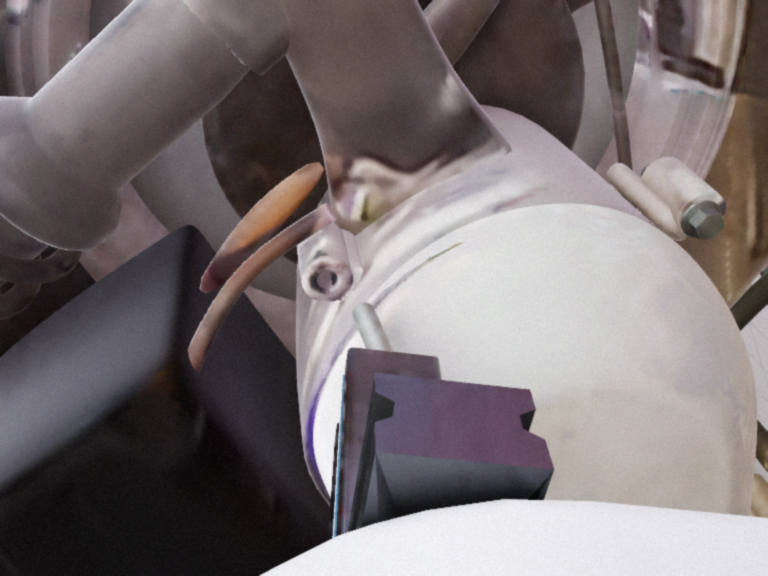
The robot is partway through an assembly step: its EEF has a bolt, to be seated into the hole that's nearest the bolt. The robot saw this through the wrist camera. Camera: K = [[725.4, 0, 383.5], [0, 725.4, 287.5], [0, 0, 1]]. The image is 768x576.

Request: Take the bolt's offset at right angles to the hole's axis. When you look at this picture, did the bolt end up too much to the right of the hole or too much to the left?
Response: right
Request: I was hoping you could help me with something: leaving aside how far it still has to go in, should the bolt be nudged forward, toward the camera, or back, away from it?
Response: back
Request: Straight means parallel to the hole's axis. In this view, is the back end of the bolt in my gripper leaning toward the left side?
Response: No
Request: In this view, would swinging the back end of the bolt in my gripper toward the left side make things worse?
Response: No
